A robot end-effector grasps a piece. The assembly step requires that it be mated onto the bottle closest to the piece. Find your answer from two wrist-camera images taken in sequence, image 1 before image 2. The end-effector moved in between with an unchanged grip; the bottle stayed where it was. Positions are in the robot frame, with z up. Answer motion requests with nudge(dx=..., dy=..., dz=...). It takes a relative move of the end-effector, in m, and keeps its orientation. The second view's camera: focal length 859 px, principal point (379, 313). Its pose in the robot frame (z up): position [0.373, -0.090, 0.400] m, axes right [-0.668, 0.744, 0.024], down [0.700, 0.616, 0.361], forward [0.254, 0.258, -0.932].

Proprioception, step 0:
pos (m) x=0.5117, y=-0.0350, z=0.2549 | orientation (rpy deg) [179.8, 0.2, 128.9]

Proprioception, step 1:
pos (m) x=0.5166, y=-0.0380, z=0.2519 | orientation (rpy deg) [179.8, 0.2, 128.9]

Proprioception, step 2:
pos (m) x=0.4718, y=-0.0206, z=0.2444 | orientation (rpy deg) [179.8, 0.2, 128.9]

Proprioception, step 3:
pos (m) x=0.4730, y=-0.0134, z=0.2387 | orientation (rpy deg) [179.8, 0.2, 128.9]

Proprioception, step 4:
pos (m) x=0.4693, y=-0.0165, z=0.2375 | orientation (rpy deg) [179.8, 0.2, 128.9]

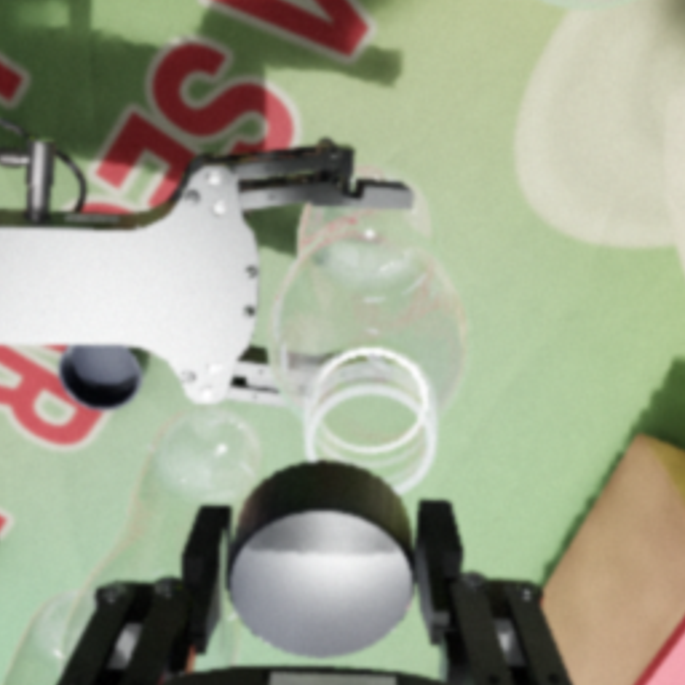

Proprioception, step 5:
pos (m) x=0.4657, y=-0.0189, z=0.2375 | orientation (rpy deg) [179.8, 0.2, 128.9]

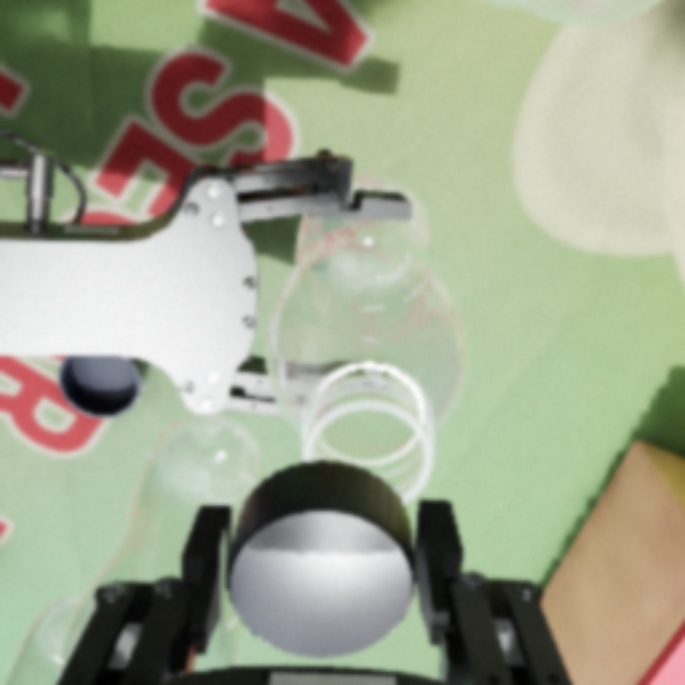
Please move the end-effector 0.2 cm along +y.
nudge(dx=0.0000, dy=0.0020, dz=0.0000)
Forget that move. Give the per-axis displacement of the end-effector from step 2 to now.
x=-0.0061, y=0.0017, z=-0.0069
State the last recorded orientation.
[179.8, 0.2, 128.9]
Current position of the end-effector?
x=0.4657, y=-0.0189, z=0.2375
